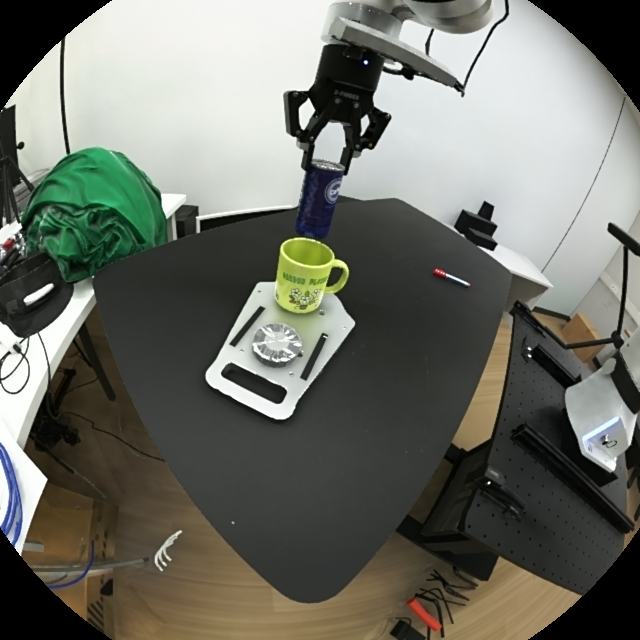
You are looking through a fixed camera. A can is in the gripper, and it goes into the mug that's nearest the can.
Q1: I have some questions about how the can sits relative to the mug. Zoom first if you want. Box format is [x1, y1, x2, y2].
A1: [220, 150, 380, 310]
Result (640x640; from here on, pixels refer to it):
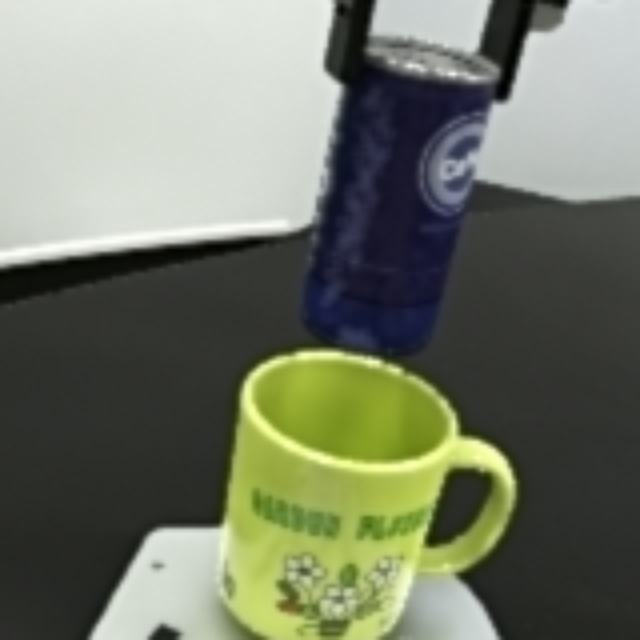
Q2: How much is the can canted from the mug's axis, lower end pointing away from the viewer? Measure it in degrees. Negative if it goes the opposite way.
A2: 1
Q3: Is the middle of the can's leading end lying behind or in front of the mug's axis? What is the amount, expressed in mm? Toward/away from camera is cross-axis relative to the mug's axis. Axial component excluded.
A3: Hard to tell from this view: somewhere between 1.0 mm behind and 15.0 mm behind. A closer look or another angle would help.
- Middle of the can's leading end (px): (365, 325)
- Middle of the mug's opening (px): (351, 405)
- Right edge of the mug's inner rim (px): (450, 428)
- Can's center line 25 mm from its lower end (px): (378, 266)
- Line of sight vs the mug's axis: 60°
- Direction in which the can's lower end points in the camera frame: [-0.20, 0.68, 0.70]
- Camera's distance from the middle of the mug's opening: 41.3 cm
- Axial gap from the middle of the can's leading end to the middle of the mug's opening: 33.4 mm
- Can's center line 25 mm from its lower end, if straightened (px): (380, 266)
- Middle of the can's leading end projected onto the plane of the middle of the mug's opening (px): (348, 399)
